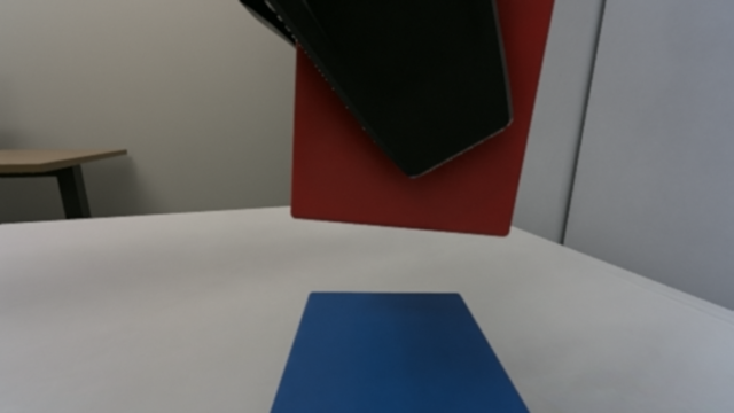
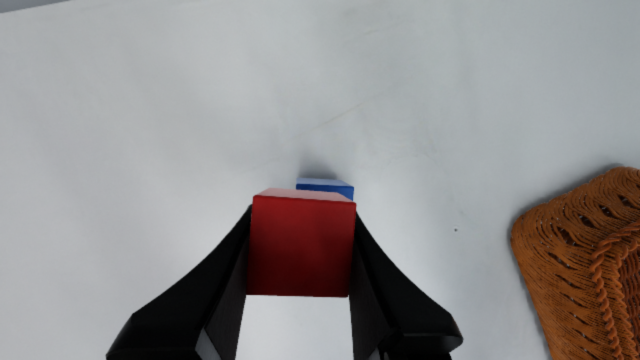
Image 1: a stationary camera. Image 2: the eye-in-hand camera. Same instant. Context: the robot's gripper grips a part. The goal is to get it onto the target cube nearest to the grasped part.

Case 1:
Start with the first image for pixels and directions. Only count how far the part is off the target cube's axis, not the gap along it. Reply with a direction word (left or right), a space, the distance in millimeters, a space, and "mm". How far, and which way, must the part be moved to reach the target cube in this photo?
right 1 mm
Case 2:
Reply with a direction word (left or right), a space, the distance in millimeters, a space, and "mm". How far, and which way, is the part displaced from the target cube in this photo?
left 1 mm
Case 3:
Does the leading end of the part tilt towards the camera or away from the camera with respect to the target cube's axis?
towards
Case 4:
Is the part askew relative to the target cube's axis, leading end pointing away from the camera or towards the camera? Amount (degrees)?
towards, 2°
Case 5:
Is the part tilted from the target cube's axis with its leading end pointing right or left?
left
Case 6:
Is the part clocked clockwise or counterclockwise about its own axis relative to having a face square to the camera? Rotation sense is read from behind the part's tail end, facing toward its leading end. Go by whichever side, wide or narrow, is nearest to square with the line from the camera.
counterclockwise
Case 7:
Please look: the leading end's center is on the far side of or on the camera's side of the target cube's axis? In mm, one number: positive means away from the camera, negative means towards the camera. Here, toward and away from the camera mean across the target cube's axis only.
19
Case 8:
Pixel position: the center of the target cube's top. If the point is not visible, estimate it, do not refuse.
[391, 340]
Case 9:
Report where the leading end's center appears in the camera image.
[392, 205]
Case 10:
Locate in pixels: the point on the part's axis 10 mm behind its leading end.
[396, 169]
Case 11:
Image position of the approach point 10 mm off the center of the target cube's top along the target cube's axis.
[393, 303]
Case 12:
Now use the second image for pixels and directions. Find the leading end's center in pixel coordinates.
[301, 223]
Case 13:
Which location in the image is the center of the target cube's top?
[323, 213]
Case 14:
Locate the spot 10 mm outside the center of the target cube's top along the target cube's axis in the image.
[325, 217]
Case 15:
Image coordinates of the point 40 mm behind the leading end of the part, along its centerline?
[301, 242]
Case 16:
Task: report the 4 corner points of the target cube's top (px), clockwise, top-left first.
[295, 183], [354, 186], [350, 242], [292, 241]
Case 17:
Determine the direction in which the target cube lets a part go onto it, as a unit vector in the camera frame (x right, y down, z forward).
[-0.11, -0.11, 0.99]
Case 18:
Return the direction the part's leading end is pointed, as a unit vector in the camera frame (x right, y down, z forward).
[-0.09, -0.04, 0.99]
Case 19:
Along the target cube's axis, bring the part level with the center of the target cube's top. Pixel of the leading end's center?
[300, 212]
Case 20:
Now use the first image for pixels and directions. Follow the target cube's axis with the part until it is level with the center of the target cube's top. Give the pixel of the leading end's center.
[389, 298]
